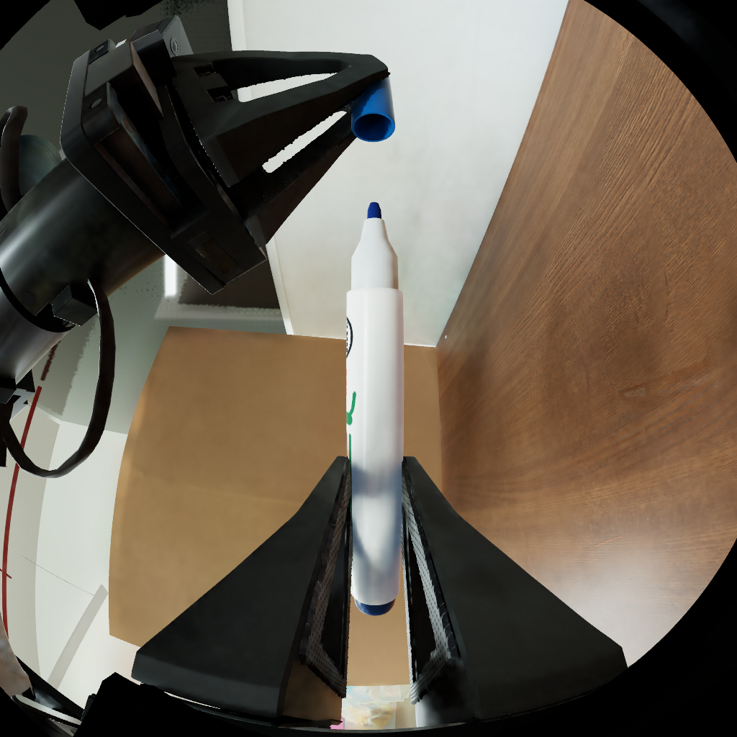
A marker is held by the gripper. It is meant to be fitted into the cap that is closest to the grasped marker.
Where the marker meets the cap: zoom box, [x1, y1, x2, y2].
[230, 40, 510, 320]
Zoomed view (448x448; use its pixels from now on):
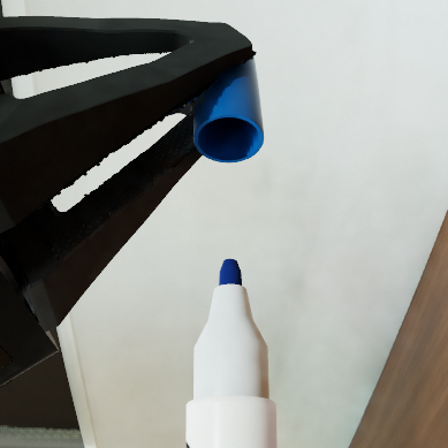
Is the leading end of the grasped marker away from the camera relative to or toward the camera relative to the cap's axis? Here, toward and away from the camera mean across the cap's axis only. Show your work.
Leading end at [230, 258], cap at [228, 139]
Gap along the axis ≈ 35.8 mm
Pushed straight in, it lands at [227, 134]
Its miss has a component of 5.3 px toward the camera
Scale that way ≈ 3.23 px/mm
Offset = 5.3 / 3.23 = 1.6 mm
=> toward
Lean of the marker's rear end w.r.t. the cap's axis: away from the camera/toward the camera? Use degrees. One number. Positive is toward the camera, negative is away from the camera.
-11
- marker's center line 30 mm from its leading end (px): [231, 417]
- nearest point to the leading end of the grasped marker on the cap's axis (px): [232, 263]
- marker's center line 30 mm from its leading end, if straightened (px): [233, 409]
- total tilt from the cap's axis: 11°
